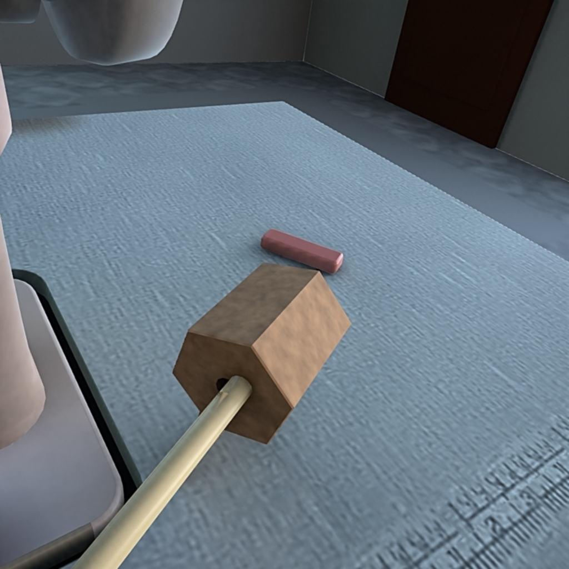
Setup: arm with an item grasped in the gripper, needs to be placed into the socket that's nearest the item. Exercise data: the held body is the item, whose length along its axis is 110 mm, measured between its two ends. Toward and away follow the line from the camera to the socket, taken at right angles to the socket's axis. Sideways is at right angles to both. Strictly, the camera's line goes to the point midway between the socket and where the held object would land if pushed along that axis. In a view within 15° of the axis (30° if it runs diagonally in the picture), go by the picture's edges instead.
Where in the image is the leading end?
(241,385)
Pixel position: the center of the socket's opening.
(228,389)
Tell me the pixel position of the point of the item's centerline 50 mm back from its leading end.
(123,533)
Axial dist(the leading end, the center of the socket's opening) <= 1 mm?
yes
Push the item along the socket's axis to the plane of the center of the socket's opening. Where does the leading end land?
(242,384)
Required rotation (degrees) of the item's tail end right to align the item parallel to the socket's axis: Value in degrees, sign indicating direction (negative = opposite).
-1
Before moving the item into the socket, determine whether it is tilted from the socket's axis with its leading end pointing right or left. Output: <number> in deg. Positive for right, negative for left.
-1
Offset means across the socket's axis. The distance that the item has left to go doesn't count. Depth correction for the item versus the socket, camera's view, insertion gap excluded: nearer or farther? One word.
farther
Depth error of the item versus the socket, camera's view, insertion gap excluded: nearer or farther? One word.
nearer
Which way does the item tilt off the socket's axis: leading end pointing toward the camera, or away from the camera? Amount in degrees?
toward, 1 degree
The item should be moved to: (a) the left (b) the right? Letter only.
a
